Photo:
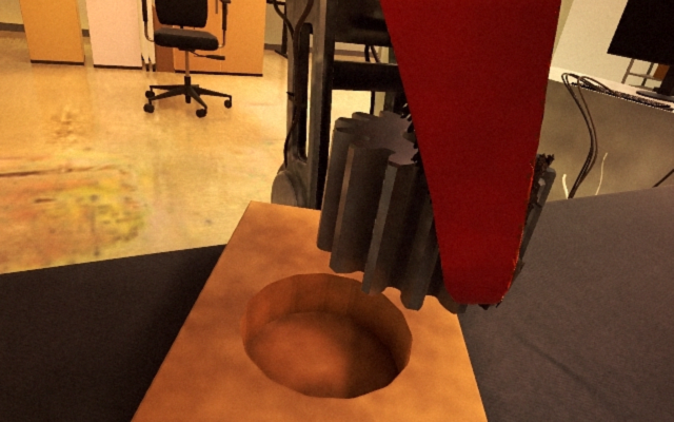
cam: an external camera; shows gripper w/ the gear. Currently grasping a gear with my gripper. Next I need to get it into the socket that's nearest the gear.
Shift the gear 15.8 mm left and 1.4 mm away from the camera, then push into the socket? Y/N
Yes. It's already straight, so go ahead.
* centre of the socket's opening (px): (327, 325)
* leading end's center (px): (411, 250)
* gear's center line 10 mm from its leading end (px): (422, 210)
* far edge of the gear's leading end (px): (413, 210)
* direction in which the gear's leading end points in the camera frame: [-0.15, 0.89, 0.44]
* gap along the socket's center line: 27.9 mm
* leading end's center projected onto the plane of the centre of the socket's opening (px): (387, 343)
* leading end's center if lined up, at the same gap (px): (342, 232)
